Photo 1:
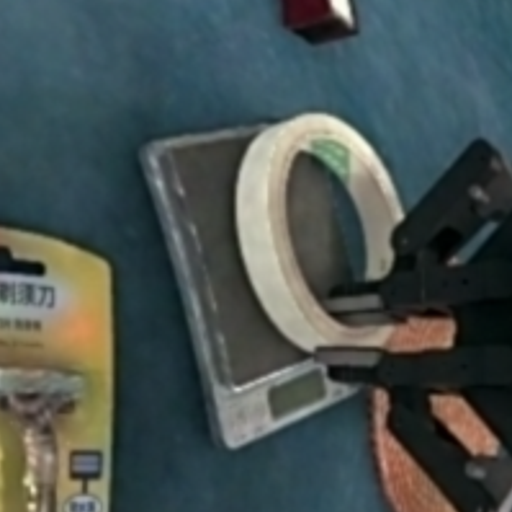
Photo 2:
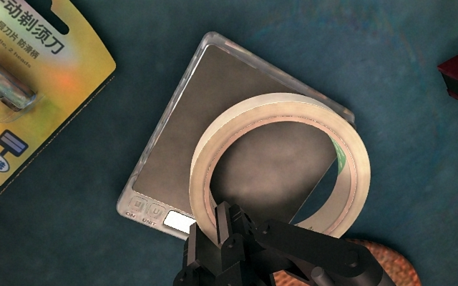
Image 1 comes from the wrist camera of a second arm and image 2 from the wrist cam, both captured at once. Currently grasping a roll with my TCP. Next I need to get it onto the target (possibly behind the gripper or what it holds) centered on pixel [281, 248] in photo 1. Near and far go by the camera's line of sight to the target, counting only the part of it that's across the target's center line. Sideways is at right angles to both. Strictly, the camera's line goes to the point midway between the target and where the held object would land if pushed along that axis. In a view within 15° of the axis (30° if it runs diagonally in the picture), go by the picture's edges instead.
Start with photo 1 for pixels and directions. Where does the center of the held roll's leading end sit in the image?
[314, 237]
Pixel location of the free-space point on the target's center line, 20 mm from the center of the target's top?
[314, 242]
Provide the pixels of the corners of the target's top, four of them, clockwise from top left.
[165, 145], [313, 124], [368, 338], [232, 394]
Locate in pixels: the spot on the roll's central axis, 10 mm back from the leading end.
[330, 234]
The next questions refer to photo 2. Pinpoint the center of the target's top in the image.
[244, 158]
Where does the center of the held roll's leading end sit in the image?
[274, 174]
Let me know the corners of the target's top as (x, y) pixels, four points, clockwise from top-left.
[208, 39], [360, 126], [271, 249], [128, 190]
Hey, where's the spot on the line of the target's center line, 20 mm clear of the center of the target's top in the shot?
[250, 174]
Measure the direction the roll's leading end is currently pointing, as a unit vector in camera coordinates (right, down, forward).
[-0.07, -0.36, 0.93]
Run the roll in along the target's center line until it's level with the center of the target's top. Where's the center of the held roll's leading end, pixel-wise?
[272, 170]
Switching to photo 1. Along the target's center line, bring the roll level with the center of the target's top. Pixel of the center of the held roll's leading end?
[306, 239]
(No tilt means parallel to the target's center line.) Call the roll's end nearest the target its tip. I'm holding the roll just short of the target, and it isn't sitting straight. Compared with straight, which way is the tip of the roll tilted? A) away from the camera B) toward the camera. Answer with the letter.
A
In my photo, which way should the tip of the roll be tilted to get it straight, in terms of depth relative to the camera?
Toward the camera
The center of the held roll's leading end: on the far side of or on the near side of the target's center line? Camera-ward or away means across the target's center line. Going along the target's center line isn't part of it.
far side
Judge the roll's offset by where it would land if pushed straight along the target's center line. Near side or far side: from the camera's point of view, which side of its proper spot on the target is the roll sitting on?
Far side
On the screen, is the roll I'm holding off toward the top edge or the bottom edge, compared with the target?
top
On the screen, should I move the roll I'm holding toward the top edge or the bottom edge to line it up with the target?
bottom
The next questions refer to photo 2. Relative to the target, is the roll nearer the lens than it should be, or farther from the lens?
Farther
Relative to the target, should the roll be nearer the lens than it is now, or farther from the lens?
Nearer
